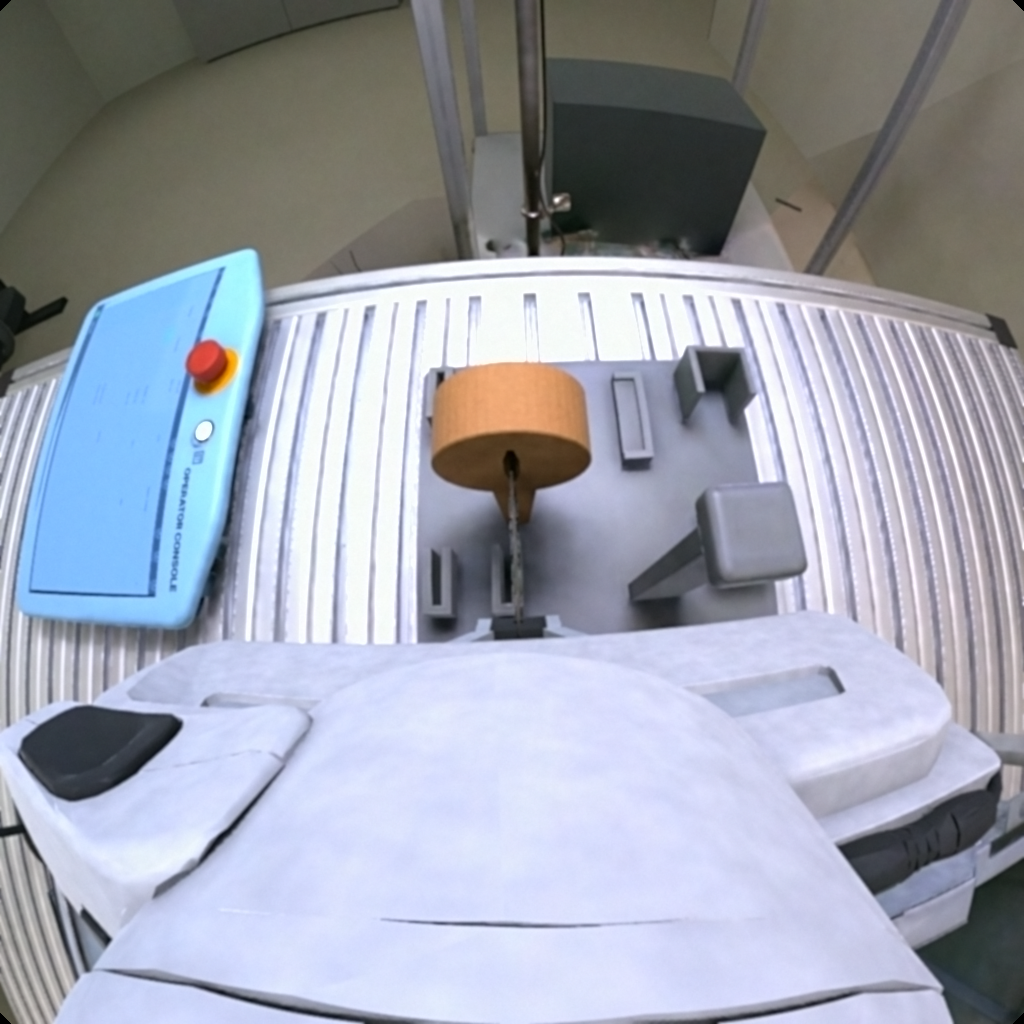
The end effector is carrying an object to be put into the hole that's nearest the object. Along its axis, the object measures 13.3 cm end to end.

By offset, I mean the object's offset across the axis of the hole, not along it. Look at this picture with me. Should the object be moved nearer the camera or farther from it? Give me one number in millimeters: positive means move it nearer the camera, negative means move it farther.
+15 mm
